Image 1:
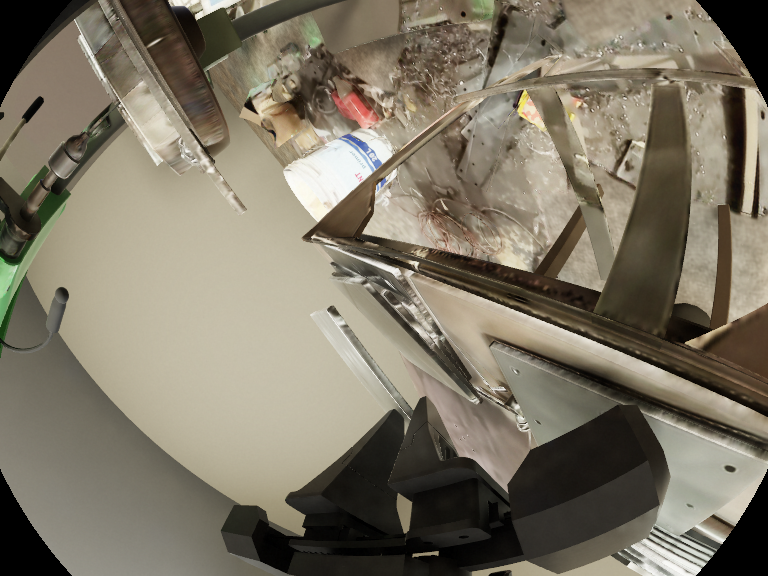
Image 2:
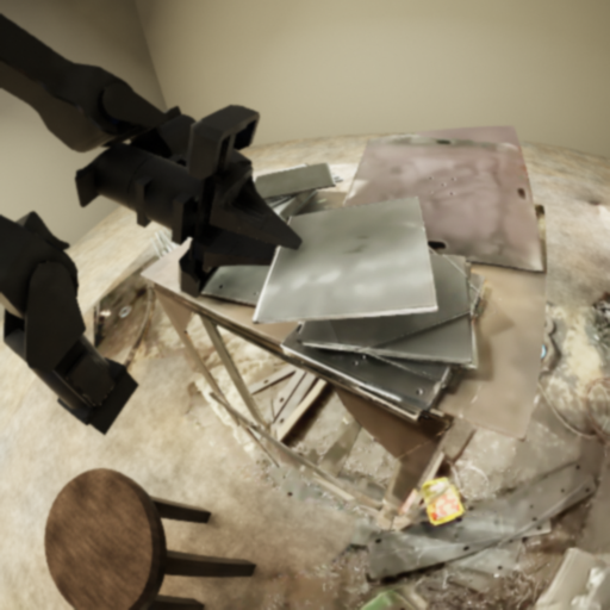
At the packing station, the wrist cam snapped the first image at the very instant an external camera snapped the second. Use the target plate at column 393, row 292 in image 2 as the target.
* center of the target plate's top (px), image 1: (392, 335)
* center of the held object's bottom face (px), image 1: (374, 381)
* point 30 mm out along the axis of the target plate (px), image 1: (367, 361)
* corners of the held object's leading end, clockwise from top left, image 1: (313, 312), (333, 304), (465, 472), (393, 416)
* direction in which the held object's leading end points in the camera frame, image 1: [0.76, -0.57, 0.32]
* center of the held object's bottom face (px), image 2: (346, 253)
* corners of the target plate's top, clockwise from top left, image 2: (339, 249), (465, 255), (473, 361), (295, 341)
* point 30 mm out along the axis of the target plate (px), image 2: (392, 262)
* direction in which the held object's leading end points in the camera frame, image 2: [0.32, 0.63, 0.71]
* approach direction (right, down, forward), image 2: [0.20, 0.74, 0.64]
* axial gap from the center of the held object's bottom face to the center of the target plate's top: 36.5 mm
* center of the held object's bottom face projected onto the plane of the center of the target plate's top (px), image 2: (351, 290)
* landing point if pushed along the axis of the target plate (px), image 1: (409, 343)
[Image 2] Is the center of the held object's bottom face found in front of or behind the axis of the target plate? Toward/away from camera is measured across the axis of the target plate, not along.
behind
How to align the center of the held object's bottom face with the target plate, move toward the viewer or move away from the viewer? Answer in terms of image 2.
toward
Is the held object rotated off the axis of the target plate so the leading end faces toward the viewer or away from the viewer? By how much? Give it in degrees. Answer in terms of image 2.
8 degrees away
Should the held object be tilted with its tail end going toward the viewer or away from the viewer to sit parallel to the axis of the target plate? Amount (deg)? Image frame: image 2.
8 degrees away
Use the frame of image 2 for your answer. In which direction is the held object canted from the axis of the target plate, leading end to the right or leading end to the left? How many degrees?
6 degrees right
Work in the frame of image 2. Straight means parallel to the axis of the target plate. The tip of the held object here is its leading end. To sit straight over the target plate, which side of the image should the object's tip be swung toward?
Left
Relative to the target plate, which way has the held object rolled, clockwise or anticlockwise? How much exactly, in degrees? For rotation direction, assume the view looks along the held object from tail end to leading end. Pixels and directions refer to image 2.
8 degrees anticlockwise
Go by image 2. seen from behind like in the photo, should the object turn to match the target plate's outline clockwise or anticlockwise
clockwise
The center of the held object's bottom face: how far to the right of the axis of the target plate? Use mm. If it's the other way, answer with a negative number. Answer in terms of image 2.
-34.6
